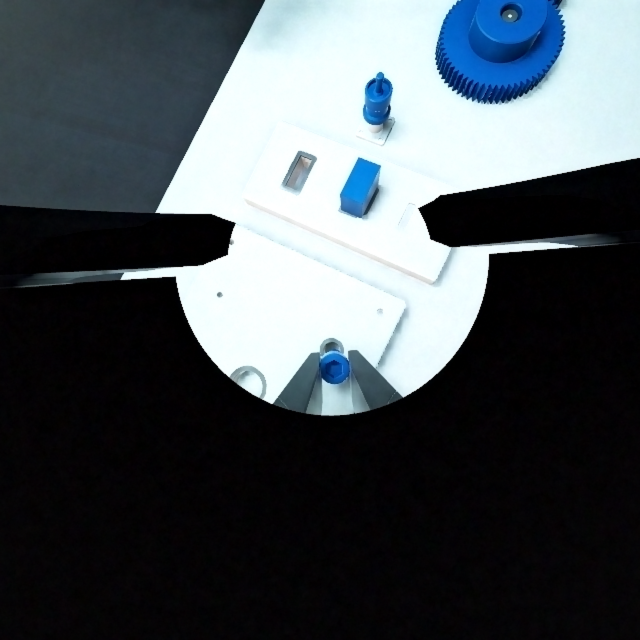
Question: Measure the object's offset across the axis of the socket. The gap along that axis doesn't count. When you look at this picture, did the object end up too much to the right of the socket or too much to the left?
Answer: right
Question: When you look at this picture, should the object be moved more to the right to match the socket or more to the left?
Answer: left
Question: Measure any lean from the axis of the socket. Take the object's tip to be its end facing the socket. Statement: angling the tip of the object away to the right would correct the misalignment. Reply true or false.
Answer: true
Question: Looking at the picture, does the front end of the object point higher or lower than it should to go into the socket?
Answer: higher
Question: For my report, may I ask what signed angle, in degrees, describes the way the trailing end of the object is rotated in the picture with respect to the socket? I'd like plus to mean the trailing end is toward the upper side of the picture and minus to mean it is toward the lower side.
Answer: -7°
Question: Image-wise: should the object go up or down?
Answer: Up
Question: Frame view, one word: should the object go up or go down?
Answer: up
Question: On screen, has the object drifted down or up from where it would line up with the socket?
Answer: Down
